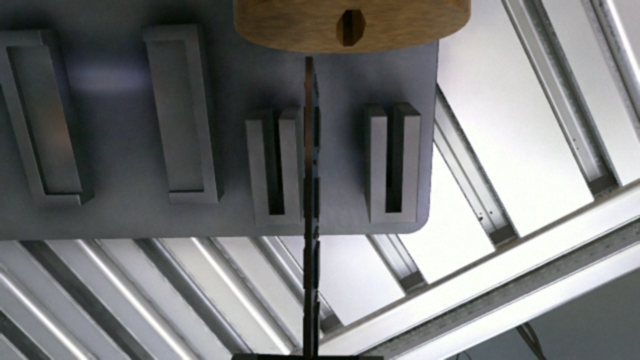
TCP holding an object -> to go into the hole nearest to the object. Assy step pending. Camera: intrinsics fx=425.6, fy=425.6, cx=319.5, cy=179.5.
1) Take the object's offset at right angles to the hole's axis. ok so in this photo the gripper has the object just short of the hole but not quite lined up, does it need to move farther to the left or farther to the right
farther to the right
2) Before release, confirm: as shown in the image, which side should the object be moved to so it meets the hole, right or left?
Right
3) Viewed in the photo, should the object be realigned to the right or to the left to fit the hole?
Right
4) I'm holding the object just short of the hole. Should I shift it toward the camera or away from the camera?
I should shift it away from the camera.
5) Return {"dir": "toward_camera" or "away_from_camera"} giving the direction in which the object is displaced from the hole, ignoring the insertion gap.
{"dir": "toward_camera"}
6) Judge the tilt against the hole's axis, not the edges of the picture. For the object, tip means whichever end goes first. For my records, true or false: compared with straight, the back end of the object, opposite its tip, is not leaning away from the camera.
True
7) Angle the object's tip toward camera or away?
toward
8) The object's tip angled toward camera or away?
away
